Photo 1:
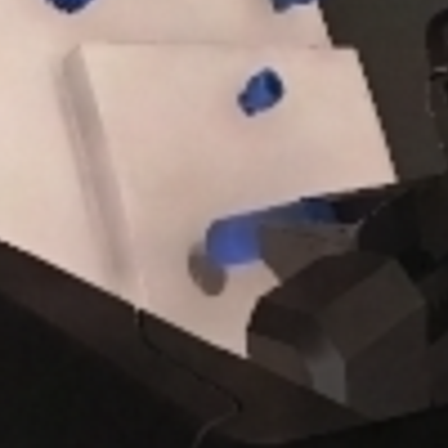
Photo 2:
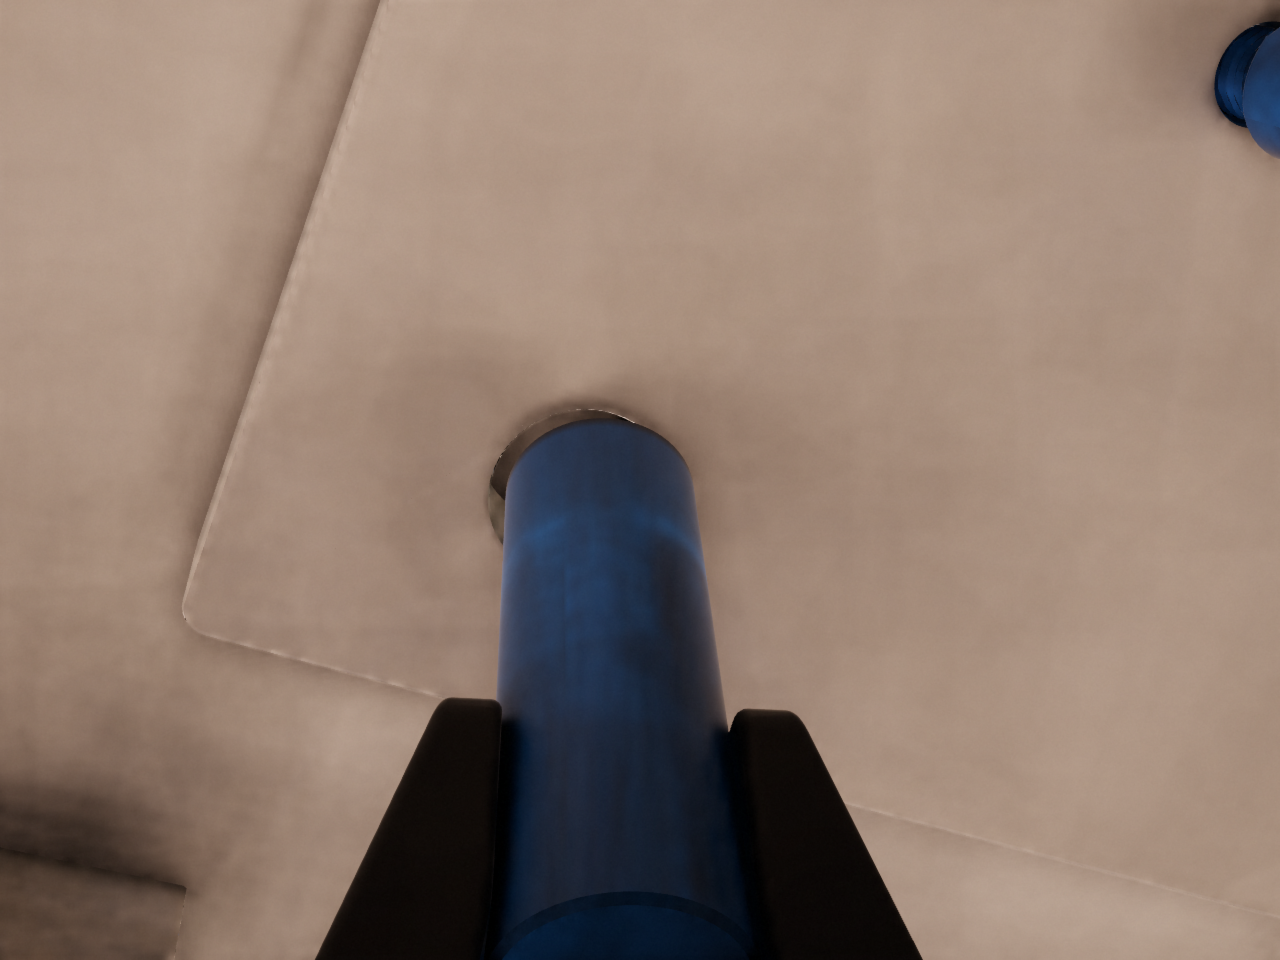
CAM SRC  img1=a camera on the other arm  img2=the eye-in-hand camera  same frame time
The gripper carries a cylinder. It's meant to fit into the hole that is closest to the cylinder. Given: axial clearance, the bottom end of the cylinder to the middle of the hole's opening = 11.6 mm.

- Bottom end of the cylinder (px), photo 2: (600, 494)
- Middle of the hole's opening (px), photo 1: (208, 269)
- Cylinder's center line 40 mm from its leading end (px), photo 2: (617, 866)
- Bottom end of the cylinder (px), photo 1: (221, 243)

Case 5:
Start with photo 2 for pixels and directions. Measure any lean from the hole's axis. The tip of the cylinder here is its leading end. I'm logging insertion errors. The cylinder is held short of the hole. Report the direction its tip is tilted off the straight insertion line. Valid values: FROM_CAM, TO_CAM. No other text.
TO_CAM

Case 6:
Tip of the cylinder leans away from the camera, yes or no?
No
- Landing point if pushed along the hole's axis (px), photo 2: (581, 444)
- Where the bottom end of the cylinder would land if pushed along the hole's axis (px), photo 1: (200, 255)
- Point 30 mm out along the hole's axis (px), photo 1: (264, 238)
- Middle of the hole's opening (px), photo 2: (581, 497)

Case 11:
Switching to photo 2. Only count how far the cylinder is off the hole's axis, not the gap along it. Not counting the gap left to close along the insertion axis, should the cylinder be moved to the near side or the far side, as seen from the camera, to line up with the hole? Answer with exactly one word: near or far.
far

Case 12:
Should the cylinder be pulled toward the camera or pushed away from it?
pushed

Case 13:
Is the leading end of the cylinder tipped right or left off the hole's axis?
Right
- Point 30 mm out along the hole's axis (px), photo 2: (634, 659)

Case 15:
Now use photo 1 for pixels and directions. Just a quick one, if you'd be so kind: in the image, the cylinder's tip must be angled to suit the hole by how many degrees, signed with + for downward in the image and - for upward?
+12°

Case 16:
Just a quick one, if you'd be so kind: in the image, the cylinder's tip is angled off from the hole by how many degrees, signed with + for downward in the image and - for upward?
-12°
